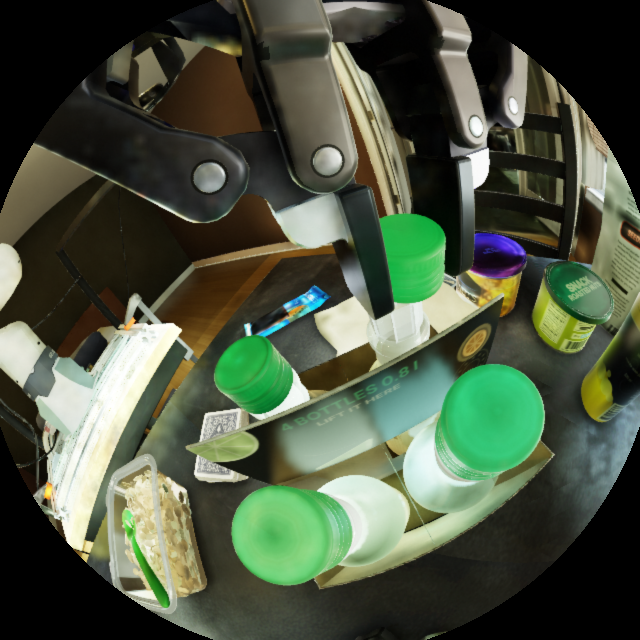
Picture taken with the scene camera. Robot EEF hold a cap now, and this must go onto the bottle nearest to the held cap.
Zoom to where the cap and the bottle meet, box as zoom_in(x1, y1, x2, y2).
zoom_in(280, 200, 440, 360)
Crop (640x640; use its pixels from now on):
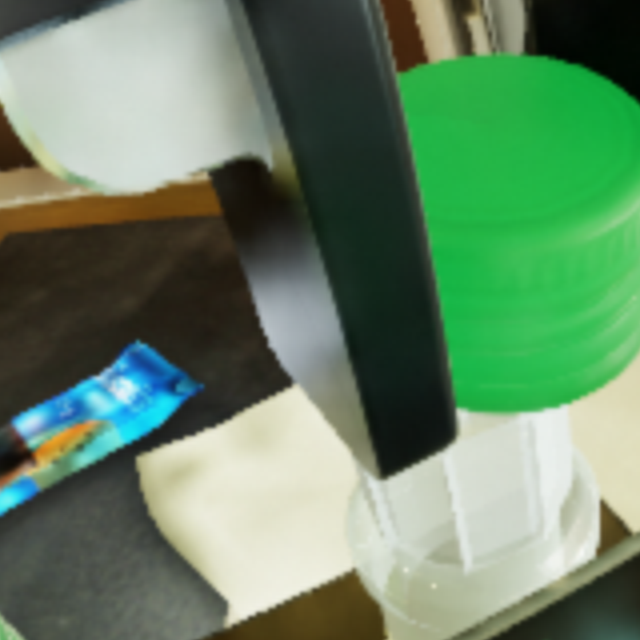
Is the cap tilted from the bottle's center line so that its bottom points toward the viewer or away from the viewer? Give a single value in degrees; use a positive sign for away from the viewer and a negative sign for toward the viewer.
+9
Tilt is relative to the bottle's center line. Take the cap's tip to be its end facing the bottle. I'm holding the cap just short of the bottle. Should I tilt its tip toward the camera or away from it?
Toward the camera.
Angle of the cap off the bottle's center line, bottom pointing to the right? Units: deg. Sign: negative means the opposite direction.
-4
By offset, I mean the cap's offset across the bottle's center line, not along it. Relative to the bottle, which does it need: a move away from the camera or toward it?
toward
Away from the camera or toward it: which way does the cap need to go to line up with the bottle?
toward
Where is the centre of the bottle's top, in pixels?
[444, 374]
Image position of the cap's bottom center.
[504, 308]
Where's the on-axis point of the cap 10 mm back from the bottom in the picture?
[497, 216]
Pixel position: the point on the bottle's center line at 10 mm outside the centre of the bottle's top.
[423, 278]
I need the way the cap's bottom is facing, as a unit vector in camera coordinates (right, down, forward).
[0.31, 0.57, 0.76]
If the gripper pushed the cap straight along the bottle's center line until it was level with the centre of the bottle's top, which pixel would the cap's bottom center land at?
[509, 341]
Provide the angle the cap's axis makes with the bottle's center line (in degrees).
9°
